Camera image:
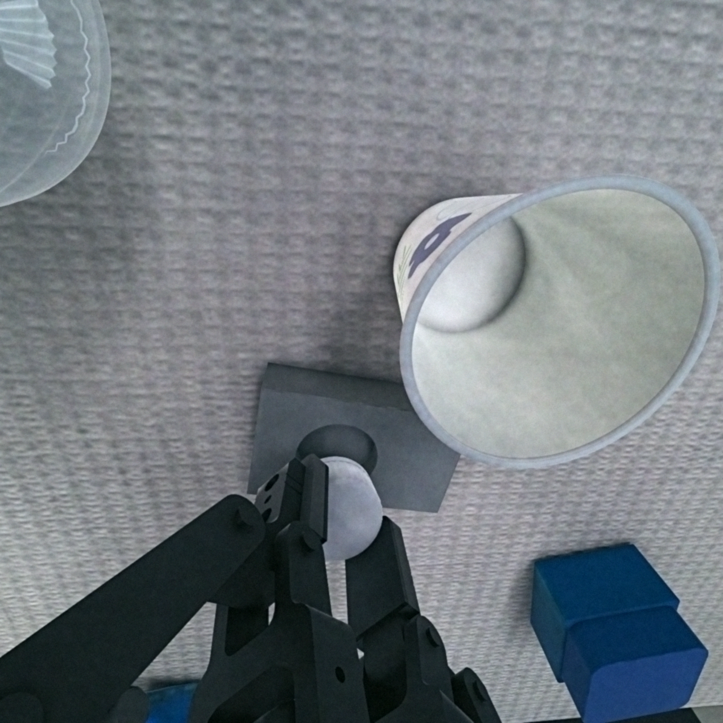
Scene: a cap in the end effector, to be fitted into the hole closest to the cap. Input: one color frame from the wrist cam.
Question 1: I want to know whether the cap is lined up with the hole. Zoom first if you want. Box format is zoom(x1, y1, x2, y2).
zoom(210, 390, 400, 580)
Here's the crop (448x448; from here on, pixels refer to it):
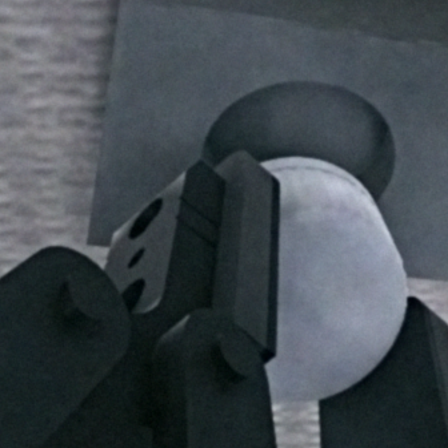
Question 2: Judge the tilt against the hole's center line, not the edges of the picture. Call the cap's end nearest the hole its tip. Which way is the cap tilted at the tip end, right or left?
Left
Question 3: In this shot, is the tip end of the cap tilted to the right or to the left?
It's tilted to the left.
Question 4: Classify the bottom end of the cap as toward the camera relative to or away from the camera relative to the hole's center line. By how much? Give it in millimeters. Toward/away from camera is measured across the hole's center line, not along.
away, 2 mm
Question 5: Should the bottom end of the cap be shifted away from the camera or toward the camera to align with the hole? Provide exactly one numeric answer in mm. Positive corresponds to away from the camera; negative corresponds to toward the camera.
-2
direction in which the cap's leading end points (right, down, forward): [-0.22, -0.18, 0.96]
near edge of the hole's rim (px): (296, 80)
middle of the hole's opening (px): (299, 161)
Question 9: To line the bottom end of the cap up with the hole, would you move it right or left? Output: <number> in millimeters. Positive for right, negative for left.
3
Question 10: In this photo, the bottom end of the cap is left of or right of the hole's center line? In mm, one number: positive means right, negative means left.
-3
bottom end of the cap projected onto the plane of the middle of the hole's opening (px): (284, 170)
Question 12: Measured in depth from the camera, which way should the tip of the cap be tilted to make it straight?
Toward the camera
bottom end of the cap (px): (286, 249)
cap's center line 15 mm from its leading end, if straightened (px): (289, 323)
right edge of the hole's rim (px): (395, 155)
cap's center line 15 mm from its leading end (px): (301, 300)
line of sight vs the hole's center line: 39°
